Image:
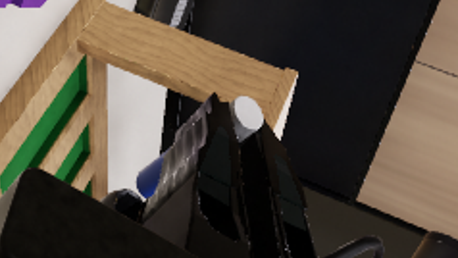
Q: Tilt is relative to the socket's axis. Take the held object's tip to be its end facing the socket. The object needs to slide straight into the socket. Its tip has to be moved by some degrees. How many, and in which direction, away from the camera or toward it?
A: 9 degrees, toward the camera.
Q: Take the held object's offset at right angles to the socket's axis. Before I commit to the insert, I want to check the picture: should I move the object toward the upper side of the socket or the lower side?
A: Move it toward the lower side in the picture.
